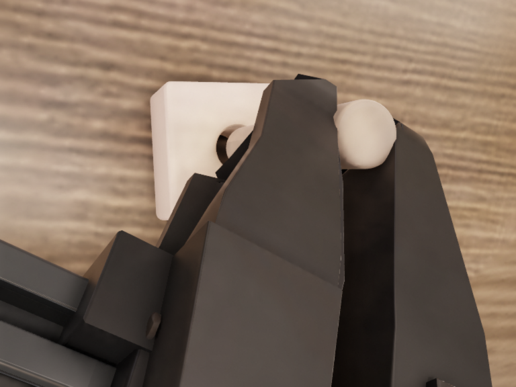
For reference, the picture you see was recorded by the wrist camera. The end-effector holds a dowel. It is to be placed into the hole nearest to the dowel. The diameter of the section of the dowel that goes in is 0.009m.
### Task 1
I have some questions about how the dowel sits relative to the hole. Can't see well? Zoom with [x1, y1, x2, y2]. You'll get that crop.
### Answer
[180, 80, 290, 190]
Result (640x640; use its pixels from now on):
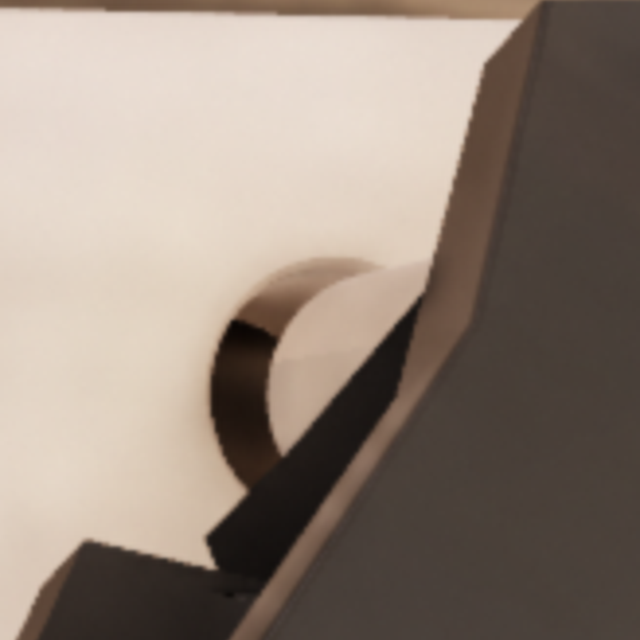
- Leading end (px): (386, 398)
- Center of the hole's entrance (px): (344, 397)
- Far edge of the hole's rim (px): (467, 360)
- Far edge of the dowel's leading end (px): (499, 365)
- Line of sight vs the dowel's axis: 18 deg
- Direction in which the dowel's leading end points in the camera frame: [-0.33, -0.02, 0.94]
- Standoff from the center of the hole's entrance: 2.1 mm
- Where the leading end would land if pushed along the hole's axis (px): (365, 404)
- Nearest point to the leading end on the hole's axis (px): (365, 390)

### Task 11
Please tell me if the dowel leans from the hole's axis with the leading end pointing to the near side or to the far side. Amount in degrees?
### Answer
Far side, 3 deg

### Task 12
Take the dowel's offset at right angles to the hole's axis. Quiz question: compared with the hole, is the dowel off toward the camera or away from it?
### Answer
Away from it

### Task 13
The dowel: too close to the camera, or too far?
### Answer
Too far

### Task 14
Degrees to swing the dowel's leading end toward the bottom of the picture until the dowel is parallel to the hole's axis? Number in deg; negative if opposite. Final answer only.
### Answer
+2
